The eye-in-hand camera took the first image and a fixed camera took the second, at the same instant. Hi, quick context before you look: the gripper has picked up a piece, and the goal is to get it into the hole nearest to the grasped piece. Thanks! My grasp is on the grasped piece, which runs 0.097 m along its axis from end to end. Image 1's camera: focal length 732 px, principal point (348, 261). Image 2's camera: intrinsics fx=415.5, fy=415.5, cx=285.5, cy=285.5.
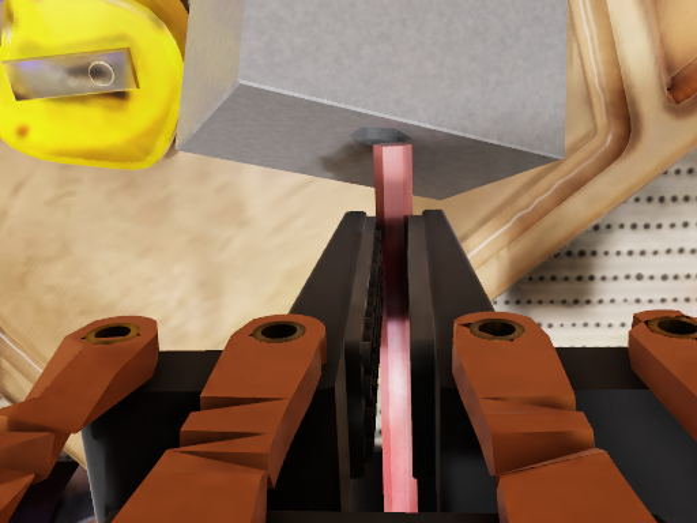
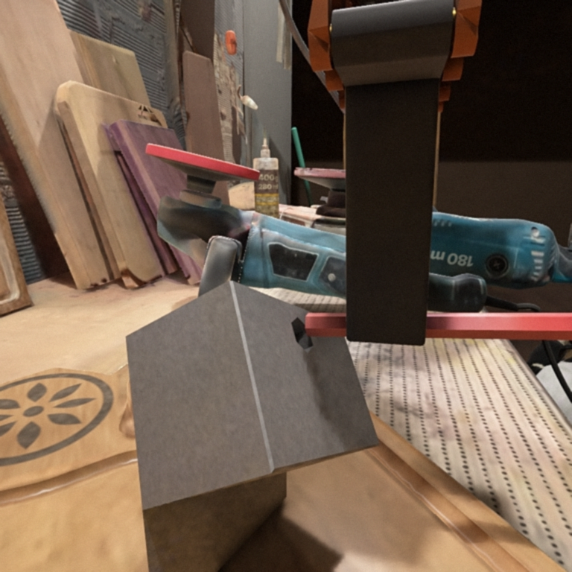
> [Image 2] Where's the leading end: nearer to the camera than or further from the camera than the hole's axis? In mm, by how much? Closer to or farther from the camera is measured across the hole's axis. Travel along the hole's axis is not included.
further, 2 mm

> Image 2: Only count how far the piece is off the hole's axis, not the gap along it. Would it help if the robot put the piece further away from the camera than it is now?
No

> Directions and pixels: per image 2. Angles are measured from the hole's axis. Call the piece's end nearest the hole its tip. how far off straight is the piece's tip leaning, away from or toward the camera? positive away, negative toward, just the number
-9°

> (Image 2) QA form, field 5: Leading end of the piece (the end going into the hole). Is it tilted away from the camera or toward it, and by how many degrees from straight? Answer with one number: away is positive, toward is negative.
-9°

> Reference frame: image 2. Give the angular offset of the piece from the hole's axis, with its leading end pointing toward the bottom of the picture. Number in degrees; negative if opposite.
-23
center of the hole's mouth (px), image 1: (380, 137)
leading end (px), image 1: (392, 144)
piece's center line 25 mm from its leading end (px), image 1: (395, 265)
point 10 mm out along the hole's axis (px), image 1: (377, 185)
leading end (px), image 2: (307, 324)
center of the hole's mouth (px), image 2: (302, 334)
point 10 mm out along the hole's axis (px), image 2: (329, 322)
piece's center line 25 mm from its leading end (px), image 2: (387, 325)
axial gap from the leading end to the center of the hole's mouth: 2 mm
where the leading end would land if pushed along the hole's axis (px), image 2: (302, 326)
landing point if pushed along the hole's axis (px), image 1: (393, 134)

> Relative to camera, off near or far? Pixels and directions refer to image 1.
Near

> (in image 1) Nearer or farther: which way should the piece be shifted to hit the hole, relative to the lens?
Farther

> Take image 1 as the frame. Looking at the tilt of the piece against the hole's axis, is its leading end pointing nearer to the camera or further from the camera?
nearer
